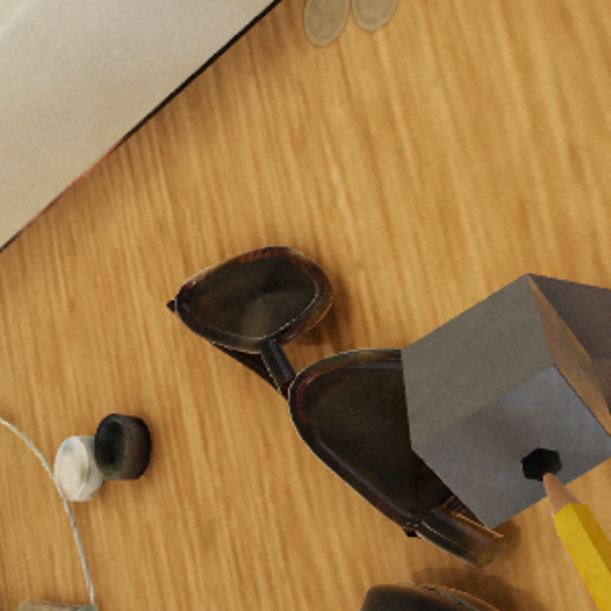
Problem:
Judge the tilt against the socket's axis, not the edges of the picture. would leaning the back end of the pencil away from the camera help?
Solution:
no
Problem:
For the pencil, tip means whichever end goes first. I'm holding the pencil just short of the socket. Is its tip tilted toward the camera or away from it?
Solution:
Toward the camera.
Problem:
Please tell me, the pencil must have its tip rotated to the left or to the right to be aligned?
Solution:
To the right.
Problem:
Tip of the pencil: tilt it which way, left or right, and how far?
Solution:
11° to the right
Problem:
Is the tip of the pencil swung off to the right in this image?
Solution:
No.
